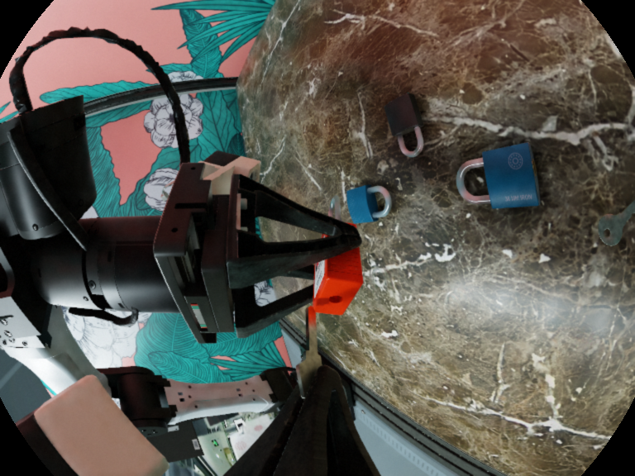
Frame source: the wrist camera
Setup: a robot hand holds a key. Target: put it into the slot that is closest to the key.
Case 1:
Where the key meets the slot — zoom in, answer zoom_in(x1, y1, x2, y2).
zoom_in(230, 270, 350, 390)
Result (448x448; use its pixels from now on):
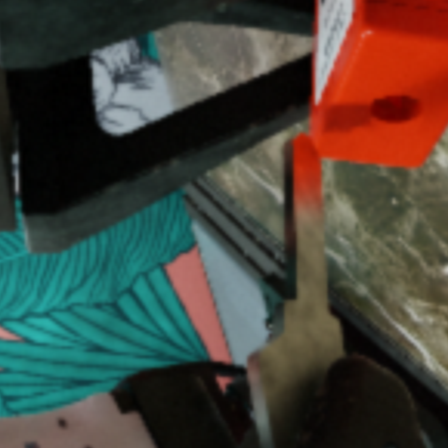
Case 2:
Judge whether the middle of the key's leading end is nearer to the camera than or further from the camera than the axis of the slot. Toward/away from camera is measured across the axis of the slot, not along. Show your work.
Leading end at [301, 135], slot at [396, 109]
Gap along the axis ≈ 1.6 mm
Pushed straight in, it lands at [301, 127]
Its miss has a component of 19.2 px further from the camera
Scale that way ≈ 3.21 px/mm
Offset = 19.2 / 3.21 = 6.0 mm
Answer: Further
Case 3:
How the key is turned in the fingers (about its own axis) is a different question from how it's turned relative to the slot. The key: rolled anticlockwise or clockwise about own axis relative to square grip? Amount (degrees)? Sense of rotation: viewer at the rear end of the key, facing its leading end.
Can't tell exactly from this view: probably between 3° clockwise and 27° anticlockwise. A closer look or another angle would help.
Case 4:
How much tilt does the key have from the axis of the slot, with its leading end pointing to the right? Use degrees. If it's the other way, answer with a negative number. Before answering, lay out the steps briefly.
Leading end at [301, 135]
30 mm back along its center line: [307, 315]
If it were straight, that would be at [292, 316]
The difference has a component of 15.2 px to the right
At about 7.14 px/mm, that's 15.2 / 7.14 = 2.1 mm
Its rear end leans asin(2.1 / 30) = 4° that way, so its leading end points to the left
Answer: -4
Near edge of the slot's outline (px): [397, 94]
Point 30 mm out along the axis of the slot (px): [399, 294]
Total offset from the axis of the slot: 15.8 mm
